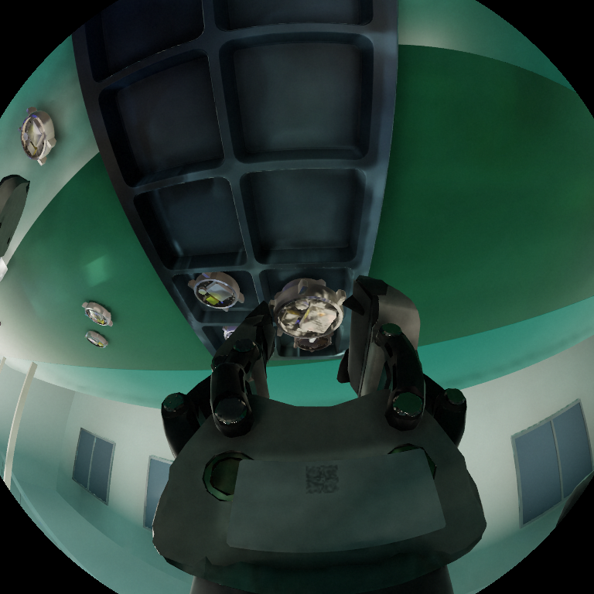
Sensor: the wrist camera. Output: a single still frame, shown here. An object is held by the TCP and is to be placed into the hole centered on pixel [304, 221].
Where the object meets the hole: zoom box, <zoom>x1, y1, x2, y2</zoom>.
<zoom>170, 90, 440, 360</zoom>
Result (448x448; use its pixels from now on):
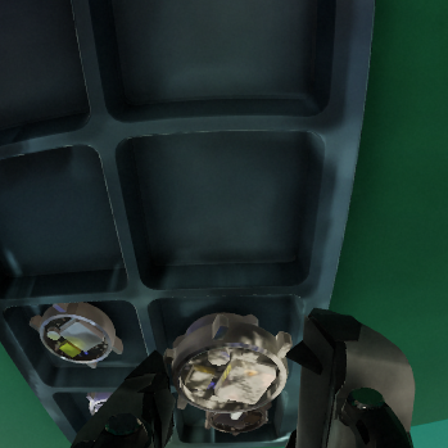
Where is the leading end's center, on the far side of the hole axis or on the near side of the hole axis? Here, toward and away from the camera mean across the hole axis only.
far side
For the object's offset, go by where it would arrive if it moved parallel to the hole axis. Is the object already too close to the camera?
No
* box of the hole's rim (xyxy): [112, 132, 325, 290]
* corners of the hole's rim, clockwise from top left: (112, 139), (325, 132), (306, 285), (143, 290)
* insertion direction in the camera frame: [0.01, -0.76, 0.65]
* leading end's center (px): (229, 359)
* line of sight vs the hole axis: 32 degrees
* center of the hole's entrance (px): (222, 218)
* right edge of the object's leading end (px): (283, 356)
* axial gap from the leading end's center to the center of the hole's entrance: 33 mm
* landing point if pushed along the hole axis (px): (226, 290)
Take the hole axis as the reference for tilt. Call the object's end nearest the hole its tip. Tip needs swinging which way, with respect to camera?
Toward the camera.
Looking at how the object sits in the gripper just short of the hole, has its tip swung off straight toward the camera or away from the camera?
Its tip has swung 3° away from the camera.
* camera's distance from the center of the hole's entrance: 13.4 cm
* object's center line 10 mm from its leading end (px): (230, 382)
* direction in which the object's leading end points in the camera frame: [0.00, -0.72, 0.69]
